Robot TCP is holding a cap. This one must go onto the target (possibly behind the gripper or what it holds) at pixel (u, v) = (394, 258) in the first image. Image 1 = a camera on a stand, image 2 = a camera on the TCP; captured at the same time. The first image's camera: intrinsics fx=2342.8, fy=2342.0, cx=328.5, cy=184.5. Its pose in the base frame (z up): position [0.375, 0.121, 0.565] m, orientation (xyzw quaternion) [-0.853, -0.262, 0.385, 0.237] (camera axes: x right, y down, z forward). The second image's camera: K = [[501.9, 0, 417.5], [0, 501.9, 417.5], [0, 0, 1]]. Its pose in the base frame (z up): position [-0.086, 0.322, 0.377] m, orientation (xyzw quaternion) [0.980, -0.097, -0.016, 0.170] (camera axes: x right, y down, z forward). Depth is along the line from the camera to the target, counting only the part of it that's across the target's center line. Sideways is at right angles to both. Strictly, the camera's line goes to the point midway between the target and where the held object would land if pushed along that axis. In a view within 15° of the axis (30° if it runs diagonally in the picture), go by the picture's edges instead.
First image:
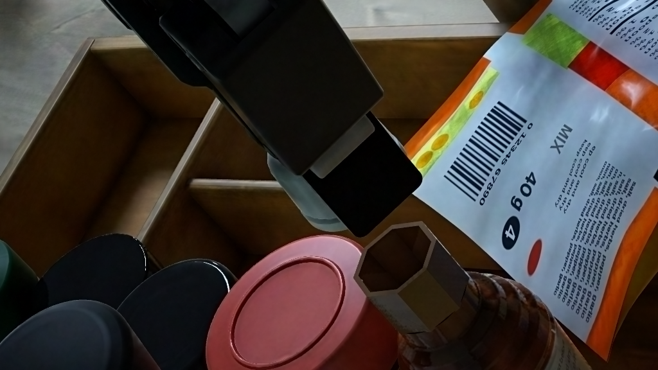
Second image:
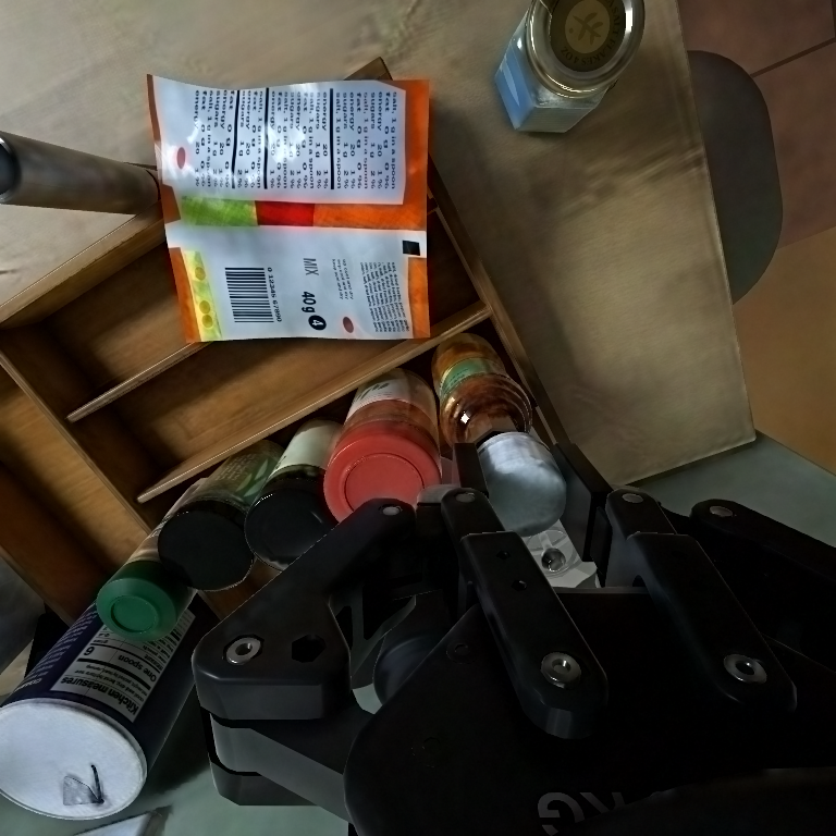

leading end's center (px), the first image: x=356, y=184
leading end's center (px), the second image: x=511, y=471
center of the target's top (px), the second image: x=499, y=455
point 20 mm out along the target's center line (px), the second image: x=508, y=478
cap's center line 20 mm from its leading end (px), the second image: x=523, y=500
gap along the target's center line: 25.0 mm
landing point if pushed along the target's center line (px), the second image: x=500, y=443
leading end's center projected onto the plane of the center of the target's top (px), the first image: x=408, y=244
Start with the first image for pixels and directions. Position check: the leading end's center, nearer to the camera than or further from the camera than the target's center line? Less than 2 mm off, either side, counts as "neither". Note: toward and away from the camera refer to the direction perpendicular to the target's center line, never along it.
neither
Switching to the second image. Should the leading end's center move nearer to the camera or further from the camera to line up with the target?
further
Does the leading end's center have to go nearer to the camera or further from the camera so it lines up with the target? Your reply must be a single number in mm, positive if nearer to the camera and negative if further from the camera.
-4.6
